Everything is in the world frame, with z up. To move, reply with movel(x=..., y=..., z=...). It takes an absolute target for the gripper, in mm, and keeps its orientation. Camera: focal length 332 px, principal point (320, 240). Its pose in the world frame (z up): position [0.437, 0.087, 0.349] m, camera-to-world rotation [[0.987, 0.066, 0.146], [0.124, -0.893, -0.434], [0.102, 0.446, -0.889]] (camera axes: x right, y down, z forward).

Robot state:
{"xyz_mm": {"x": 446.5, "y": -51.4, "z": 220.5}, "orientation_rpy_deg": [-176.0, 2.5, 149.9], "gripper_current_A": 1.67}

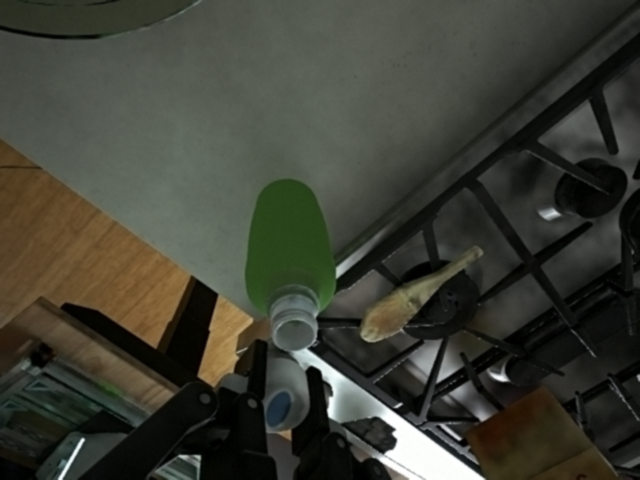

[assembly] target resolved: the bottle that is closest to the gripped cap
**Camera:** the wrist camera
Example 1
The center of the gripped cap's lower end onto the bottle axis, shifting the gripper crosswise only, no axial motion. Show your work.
Now at {"x": 446.5, "y": -51.4, "z": 220.5}
Move by {"x": 9.0, "y": 7.2, "z": 0.0}
x: 446.5 + 9.0 = 455.5
y: -51.4 + 7.2 = -44.2
z: 220.5 + 0.0 = 220.5
So: movel(x=455.5, y=-44.2, z=220.5)

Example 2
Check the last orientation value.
[-176.0, 2.5, 149.9]
